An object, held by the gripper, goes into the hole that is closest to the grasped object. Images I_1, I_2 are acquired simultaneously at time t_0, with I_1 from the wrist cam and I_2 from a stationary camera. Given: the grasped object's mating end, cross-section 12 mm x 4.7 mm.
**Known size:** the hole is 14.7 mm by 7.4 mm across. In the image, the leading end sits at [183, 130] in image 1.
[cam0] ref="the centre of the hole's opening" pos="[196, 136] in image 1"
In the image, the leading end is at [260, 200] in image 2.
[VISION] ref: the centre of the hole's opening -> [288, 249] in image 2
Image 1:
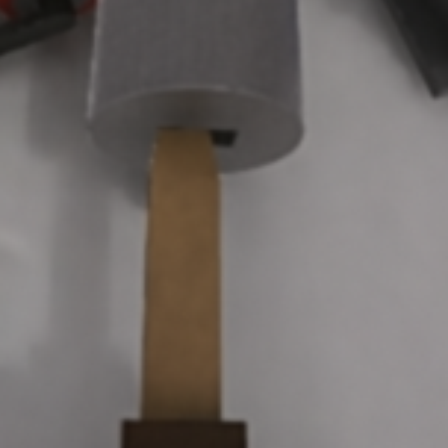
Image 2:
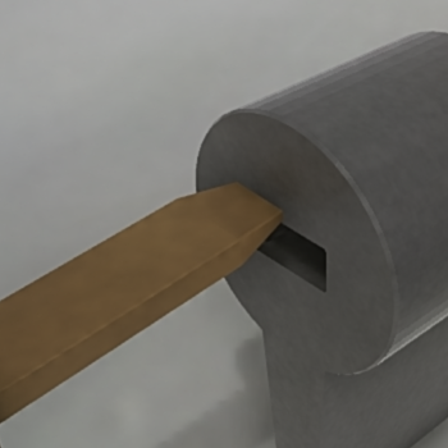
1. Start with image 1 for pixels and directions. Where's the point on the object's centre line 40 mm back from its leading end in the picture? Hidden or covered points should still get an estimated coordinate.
[180, 380]

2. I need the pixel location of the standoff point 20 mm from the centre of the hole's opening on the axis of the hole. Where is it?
[194, 245]

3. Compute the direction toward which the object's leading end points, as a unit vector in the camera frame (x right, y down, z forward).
[0.01, -0.90, 0.45]

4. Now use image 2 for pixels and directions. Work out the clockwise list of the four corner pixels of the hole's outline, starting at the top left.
[251, 204], [326, 250], [326, 293], [253, 247]

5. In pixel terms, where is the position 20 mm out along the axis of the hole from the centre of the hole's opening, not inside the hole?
[171, 314]

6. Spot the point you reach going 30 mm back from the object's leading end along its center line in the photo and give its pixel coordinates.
[69, 317]

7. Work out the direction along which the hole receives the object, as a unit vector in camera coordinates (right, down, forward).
[0.64, -0.43, 0.64]

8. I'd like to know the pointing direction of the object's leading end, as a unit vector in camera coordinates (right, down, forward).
[0.63, -0.50, 0.59]

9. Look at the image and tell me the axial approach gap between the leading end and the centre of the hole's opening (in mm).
2.2 mm

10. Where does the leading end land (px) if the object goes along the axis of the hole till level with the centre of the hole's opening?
[273, 193]

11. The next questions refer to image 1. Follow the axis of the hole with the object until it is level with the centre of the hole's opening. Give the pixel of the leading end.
[184, 118]

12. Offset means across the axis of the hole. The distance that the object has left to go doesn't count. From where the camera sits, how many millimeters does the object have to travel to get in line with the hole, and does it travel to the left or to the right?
2.2 mm, to the right

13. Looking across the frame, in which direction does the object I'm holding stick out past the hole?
To the left.

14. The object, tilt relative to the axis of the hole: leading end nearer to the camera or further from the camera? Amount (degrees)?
nearer, 5°

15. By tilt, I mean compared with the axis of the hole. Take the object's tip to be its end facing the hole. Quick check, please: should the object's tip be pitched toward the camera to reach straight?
No

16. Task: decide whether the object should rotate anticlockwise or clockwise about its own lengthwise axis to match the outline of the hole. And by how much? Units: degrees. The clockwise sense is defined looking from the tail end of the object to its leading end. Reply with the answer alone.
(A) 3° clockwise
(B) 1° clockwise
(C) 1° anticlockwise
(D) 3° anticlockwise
D

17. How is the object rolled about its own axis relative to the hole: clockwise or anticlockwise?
clockwise

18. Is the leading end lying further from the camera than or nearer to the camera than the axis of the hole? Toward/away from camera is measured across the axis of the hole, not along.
nearer

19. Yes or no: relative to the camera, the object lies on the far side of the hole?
No

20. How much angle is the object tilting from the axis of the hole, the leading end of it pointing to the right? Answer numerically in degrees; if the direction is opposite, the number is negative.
0

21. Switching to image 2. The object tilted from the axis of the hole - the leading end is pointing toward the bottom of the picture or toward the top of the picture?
up
